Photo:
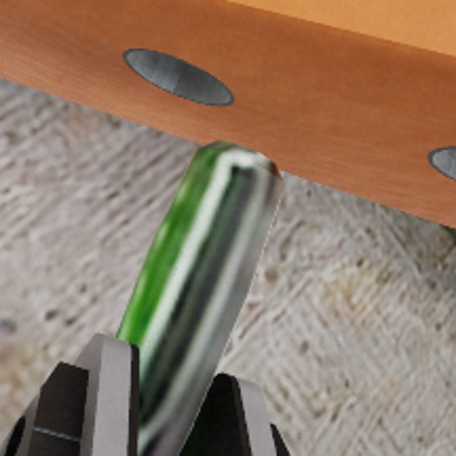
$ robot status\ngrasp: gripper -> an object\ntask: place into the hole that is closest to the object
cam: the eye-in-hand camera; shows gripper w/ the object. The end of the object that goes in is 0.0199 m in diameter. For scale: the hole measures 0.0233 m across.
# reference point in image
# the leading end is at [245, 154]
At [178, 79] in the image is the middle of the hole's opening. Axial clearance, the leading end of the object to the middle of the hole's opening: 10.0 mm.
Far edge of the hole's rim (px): [176, 94]
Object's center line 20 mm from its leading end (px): [207, 248]
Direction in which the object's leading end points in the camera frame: [0.38, -0.88, 0.29]
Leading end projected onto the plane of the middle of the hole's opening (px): [261, 111]
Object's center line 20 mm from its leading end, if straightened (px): [209, 249]

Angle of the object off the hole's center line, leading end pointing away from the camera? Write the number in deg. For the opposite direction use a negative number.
-1
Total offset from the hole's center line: 18.8 mm
